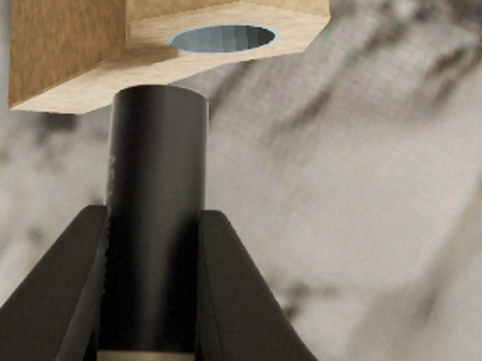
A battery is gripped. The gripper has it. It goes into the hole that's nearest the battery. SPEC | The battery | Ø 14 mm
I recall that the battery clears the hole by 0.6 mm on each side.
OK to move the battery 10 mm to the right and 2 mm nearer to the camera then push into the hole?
No. Swing the battery's rear end 5° to the right and 6° further from the camera, pivoting on its leading end. Then make that move, and guide it straight in.

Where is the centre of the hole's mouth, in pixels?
[223, 39]

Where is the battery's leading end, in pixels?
[160, 97]

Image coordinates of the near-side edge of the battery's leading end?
[158, 82]

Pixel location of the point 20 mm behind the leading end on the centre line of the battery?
[152, 241]

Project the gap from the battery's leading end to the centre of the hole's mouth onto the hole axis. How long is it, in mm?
8 mm
